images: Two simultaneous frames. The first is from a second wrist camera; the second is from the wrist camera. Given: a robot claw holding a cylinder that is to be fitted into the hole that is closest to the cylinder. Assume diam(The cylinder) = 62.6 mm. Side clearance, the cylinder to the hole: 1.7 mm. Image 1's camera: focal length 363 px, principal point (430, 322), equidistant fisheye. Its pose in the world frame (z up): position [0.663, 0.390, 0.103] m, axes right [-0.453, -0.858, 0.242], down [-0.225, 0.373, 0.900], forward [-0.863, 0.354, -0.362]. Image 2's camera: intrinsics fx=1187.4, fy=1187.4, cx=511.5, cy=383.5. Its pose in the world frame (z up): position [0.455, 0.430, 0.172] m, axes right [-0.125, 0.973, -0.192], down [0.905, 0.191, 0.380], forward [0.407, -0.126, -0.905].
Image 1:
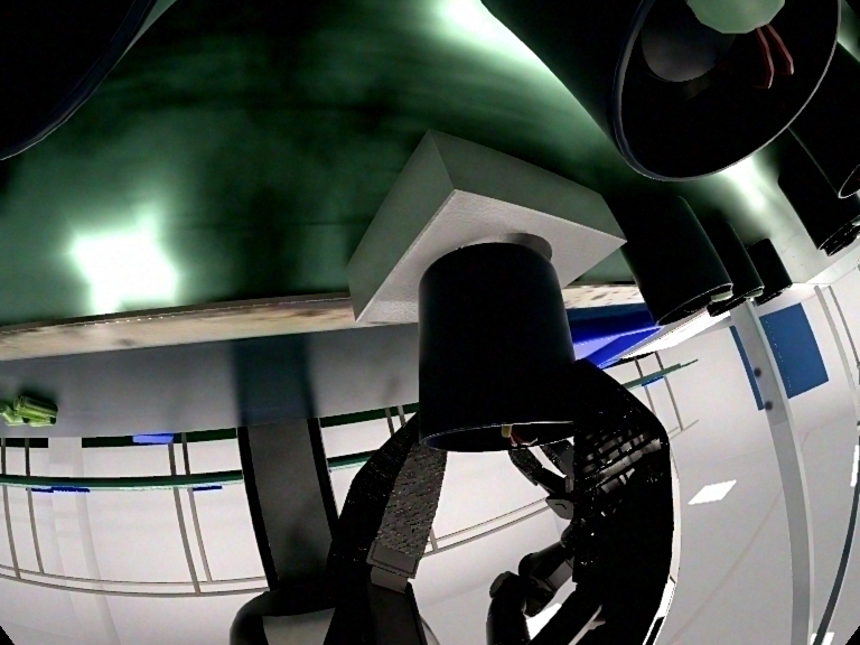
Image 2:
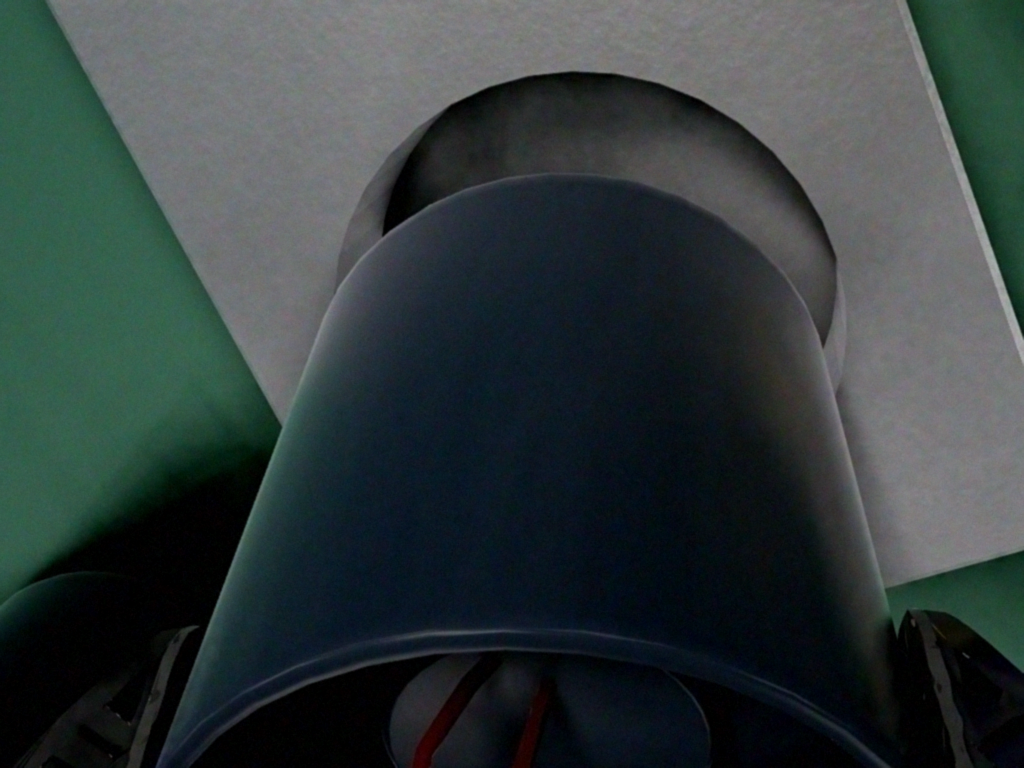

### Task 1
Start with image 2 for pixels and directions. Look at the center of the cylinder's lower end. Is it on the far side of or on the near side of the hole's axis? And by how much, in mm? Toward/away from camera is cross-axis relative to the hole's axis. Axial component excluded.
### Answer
Far side, 5.3 mm
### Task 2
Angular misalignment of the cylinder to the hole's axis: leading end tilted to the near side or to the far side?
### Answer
Near side
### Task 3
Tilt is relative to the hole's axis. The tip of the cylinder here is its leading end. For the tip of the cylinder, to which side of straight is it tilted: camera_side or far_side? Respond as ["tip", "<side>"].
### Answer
["tip", "camera_side"]
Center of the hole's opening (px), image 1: (487, 275)
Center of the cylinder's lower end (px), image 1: (487, 285)
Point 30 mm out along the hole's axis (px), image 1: (507, 333)
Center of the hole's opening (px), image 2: (580, 334)
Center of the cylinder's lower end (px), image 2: (566, 395)
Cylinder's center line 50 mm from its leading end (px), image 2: (548, 717)
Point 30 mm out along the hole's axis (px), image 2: (540, 431)
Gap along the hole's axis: 7.3 mm
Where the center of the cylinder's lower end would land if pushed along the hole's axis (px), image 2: (574, 373)
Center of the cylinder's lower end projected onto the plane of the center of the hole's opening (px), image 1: (483, 271)
